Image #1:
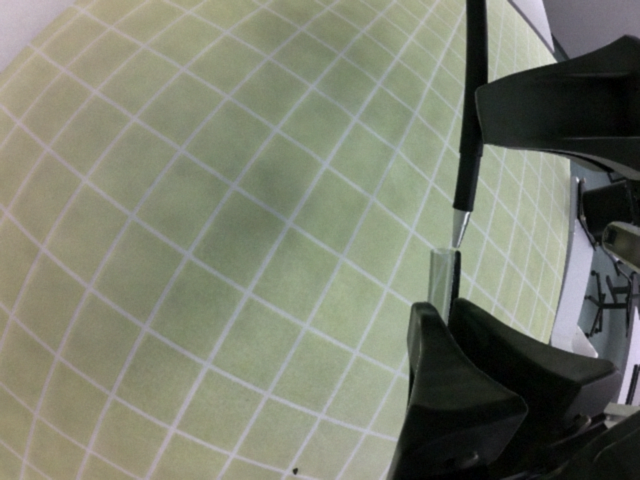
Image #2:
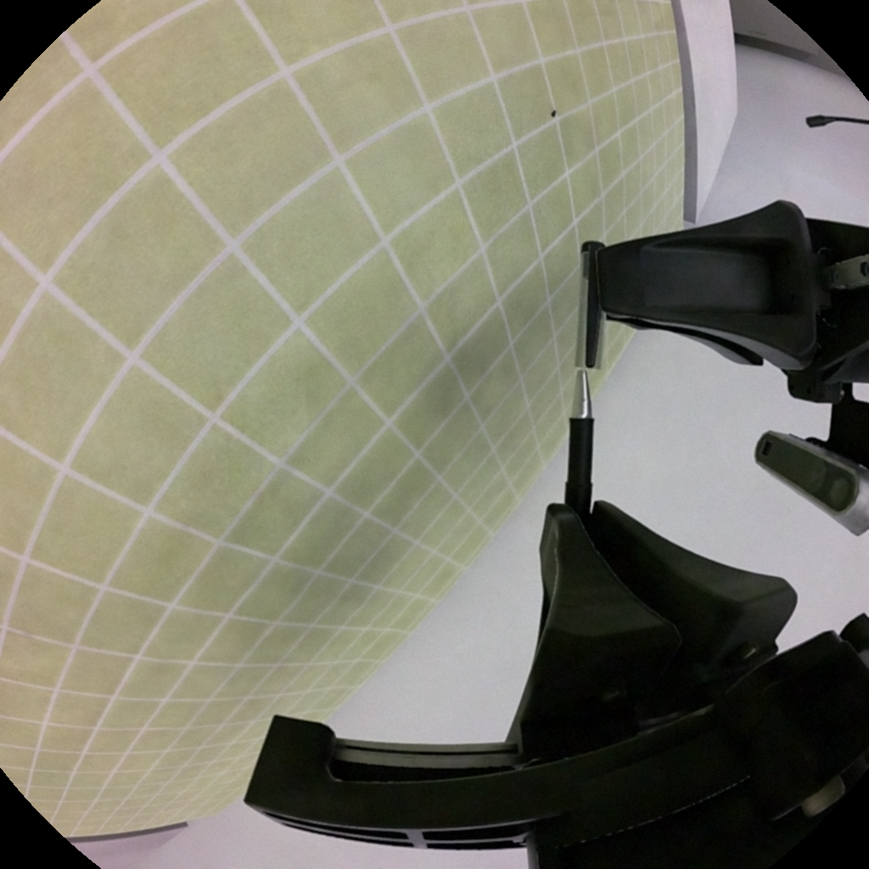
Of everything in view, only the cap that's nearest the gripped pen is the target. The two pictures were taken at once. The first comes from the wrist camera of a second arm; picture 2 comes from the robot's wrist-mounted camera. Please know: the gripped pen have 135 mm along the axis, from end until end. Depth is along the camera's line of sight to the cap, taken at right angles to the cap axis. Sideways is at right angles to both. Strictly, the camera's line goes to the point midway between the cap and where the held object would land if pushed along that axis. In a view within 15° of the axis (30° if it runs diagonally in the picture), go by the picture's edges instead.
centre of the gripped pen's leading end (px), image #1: [455, 247]
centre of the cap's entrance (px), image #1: [442, 251]
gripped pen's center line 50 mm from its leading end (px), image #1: [474, 120]
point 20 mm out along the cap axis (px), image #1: [444, 199]
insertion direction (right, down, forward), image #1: [0.03, 0.98, 0.20]
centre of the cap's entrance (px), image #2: [587, 368]
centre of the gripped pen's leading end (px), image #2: [581, 370]
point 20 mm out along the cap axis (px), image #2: [581, 425]
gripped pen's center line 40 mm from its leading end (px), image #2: [578, 492]
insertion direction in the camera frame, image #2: [0.06, -0.97, -0.22]
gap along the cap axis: 0.7 mm
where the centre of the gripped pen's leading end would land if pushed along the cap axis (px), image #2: [582, 367]
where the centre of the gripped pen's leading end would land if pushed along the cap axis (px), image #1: [455, 248]
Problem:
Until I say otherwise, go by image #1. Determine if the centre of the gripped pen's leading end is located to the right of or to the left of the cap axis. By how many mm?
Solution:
right, 5.0 mm
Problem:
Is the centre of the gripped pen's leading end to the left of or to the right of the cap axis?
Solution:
right
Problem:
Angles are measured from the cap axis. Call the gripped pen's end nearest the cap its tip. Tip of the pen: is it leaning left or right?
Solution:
Left.
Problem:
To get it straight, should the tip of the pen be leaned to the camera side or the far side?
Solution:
Lean it 2.4° to the camera side.
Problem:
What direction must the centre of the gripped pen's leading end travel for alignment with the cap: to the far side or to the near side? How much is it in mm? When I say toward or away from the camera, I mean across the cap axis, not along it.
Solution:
near side, 5.0 mm
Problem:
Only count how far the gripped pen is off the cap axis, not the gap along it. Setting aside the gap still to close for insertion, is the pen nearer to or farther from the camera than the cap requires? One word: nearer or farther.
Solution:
farther
